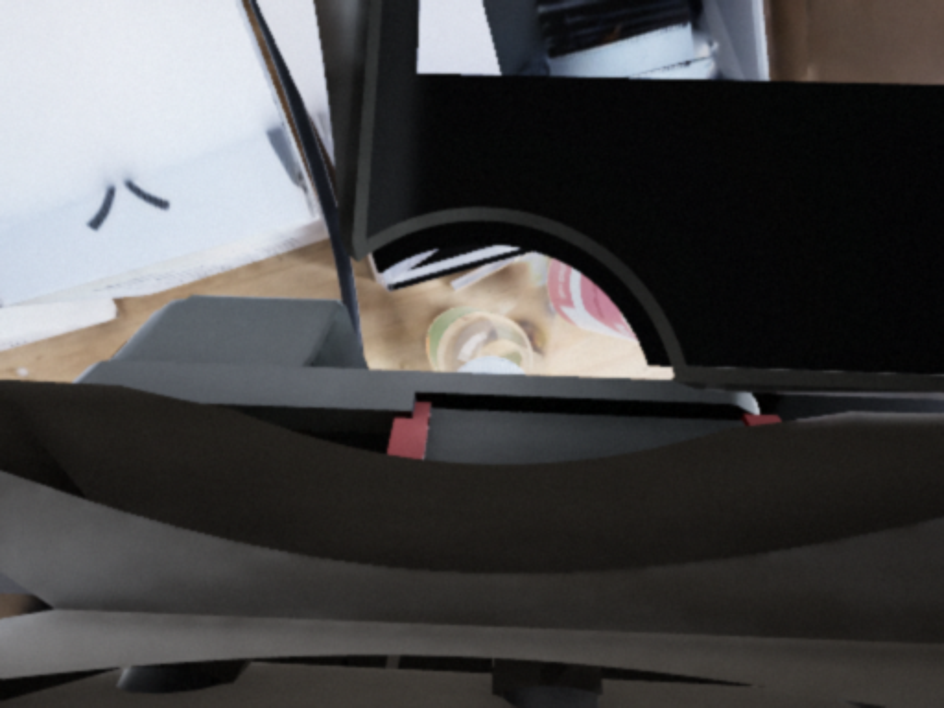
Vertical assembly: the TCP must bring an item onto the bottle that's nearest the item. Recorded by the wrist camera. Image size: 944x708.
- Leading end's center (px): [490, 398]
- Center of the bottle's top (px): [517, 379]
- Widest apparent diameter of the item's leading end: 87 px
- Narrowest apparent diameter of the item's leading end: 82 px
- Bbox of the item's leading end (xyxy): [446, 356, 533, 439]
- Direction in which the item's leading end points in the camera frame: [0.02, -0.21, 0.98]
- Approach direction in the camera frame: [-0.25, -0.17, 0.95]
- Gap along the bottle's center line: 8.9 mm
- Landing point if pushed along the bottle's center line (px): [483, 392]

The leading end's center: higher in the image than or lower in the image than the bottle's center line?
Lower

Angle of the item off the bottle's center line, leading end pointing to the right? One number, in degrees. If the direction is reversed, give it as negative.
+16

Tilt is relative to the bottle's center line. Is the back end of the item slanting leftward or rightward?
It slants leftward.
